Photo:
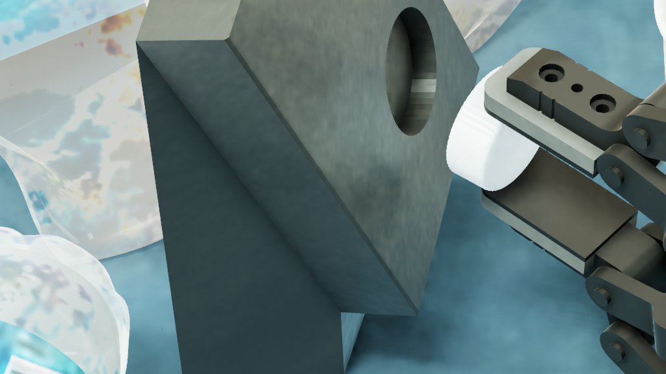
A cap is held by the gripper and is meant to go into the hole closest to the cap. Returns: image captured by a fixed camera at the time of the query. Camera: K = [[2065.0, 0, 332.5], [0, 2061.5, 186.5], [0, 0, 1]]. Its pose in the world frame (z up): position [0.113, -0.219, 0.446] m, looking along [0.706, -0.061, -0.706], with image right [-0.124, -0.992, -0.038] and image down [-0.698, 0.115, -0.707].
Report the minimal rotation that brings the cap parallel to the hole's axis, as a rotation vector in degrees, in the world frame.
[-13, 12, 20]

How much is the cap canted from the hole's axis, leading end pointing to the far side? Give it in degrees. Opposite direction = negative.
5

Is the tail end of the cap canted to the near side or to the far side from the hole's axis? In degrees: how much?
near side, 5°

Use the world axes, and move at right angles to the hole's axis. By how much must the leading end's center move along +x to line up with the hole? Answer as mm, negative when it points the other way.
6

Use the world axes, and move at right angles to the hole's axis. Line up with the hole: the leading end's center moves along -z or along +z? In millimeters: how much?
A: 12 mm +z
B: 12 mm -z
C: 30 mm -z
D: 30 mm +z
A

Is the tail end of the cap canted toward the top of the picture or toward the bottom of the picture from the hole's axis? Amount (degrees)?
down, 26°

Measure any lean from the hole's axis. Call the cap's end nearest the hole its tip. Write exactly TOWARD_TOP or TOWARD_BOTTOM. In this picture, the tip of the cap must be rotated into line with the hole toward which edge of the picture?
TOWARD_BOTTOM

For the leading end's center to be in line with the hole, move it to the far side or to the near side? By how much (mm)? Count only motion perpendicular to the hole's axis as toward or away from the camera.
near side, 4 mm

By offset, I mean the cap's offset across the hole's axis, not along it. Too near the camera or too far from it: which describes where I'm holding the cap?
Too far from it.
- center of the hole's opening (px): (411, 71)
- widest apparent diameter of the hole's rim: 129 px
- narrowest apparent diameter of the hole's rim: 51 px
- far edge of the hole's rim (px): (436, 72)
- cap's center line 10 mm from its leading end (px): (513, 136)
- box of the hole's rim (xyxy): [385, 7, 436, 135]
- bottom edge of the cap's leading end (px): (458, 173)
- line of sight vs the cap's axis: 67°
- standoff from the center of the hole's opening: 18 mm
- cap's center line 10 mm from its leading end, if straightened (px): (518, 119)
